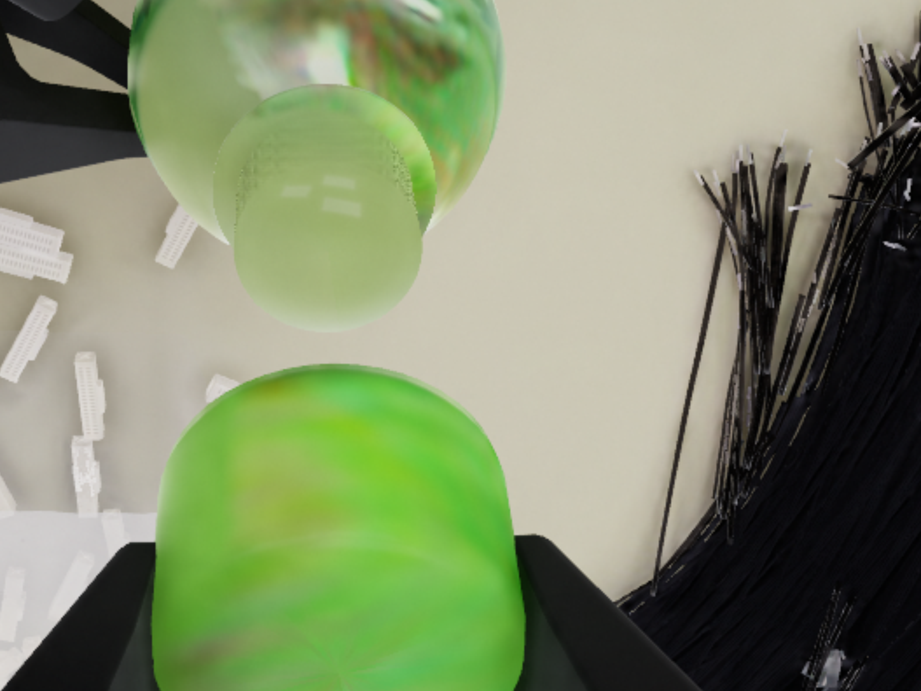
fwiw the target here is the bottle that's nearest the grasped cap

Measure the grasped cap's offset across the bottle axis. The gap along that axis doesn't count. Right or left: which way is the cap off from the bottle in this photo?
It's off to the left.
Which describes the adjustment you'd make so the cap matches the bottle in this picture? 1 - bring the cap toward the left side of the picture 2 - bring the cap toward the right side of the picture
2
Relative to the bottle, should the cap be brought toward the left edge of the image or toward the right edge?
It should be brought toward the right edge.
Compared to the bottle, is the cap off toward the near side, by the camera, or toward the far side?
Toward the near side, 8.0 mm.
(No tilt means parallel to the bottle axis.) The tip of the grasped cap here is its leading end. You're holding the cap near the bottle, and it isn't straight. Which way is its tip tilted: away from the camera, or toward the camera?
toward
